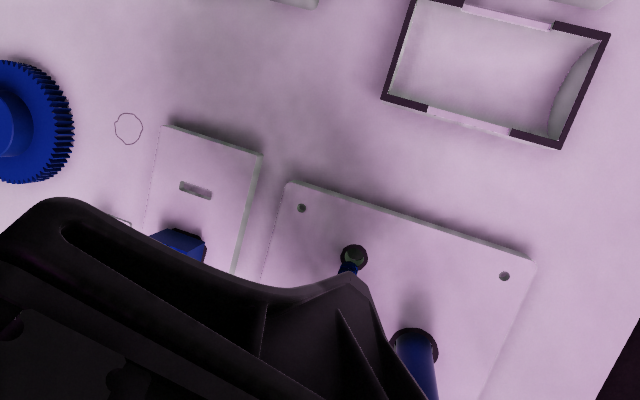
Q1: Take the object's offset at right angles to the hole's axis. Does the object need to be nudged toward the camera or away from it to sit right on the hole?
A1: Toward it
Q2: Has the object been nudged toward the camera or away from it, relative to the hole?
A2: Away from it
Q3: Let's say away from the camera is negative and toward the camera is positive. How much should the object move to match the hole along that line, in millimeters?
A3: +4.9 mm
